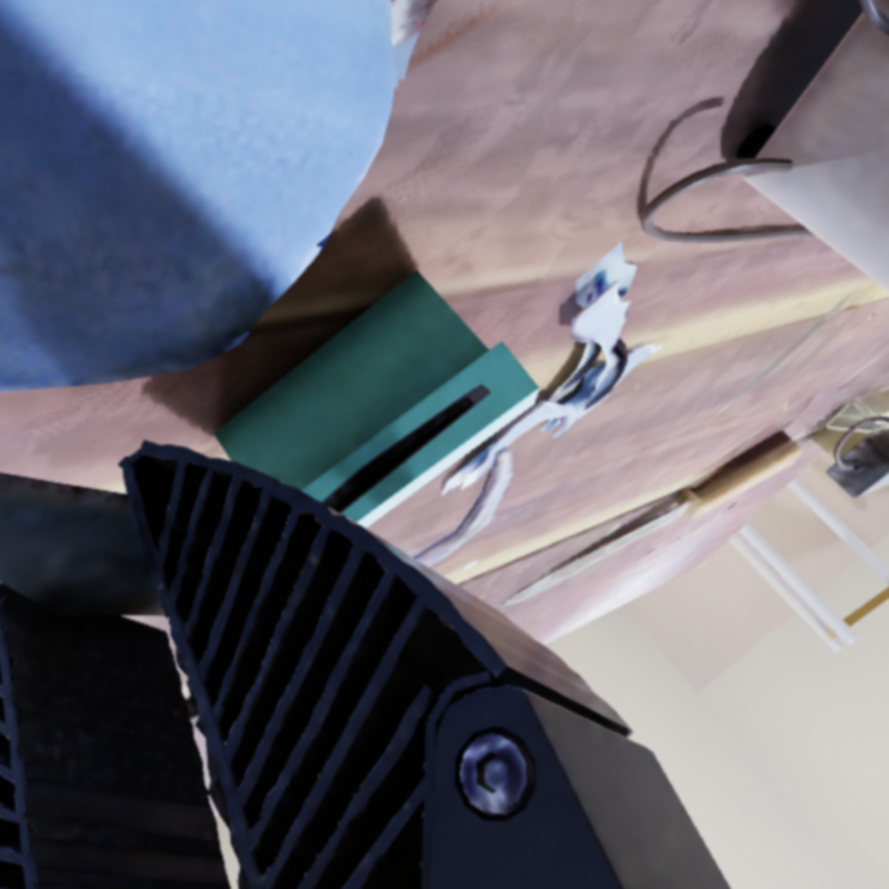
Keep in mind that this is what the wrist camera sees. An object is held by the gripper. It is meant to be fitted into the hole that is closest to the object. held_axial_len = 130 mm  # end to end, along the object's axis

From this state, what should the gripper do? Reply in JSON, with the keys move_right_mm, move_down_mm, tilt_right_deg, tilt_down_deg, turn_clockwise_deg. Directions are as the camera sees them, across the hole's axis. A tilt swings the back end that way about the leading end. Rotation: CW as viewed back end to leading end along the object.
{"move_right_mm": -13.5, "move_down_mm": -17.6, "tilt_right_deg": 17, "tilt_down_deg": 4, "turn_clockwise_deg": 0}
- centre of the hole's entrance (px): [389, 459]
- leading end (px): [456, 545]
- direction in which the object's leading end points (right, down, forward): [0.49, 0.17, 0.86]
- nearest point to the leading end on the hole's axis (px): [388, 459]
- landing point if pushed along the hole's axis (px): [456, 545]
